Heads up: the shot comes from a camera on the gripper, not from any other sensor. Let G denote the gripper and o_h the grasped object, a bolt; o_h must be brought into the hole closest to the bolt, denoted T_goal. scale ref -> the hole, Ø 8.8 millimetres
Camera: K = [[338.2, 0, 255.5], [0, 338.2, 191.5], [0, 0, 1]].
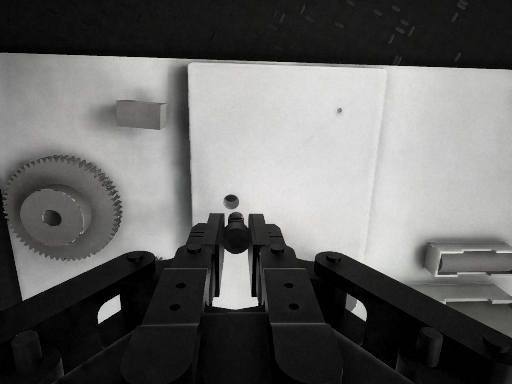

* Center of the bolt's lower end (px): (236, 218)
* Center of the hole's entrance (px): (231, 202)
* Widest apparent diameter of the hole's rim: 16 px
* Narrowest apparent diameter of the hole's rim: 15 px
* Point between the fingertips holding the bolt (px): (236, 238)
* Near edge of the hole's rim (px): (230, 194)
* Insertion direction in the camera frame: [-0.07, -0.29, 0.96]
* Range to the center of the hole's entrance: 19.6 cm
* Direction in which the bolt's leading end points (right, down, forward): [-0.06, -0.28, 0.96]
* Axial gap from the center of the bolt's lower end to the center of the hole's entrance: 18.5 mm
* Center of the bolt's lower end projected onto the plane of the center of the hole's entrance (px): (235, 207)
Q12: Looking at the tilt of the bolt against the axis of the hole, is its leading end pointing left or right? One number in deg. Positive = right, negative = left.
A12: 0
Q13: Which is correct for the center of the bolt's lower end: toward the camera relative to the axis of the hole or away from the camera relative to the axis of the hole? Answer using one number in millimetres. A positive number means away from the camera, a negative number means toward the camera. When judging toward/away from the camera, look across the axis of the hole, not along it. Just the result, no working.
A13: 3.2
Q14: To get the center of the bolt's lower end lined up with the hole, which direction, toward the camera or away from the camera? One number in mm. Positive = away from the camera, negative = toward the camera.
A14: -3.2
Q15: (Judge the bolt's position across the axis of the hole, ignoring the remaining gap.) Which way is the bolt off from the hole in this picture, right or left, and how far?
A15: Right, 2.7 mm
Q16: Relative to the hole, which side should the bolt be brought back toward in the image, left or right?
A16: Left
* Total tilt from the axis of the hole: 0 degrees
